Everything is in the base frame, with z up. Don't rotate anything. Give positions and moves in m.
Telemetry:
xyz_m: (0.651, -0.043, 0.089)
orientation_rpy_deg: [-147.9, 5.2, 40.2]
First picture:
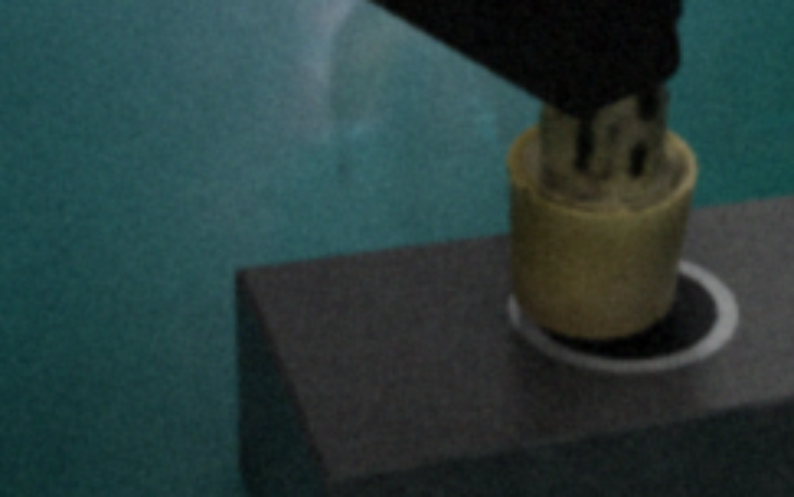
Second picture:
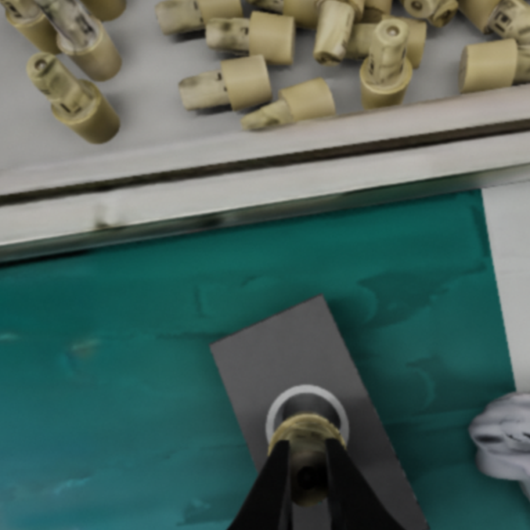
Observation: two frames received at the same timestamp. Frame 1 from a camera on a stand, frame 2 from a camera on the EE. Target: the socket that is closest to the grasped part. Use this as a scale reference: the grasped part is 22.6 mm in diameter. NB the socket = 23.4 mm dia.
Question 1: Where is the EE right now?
(0.651, -0.043, 0.089)
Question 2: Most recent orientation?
[-147.9, 5.2, 40.2]
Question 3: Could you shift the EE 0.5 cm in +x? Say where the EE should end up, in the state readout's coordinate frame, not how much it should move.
(0.656, -0.043, 0.089)
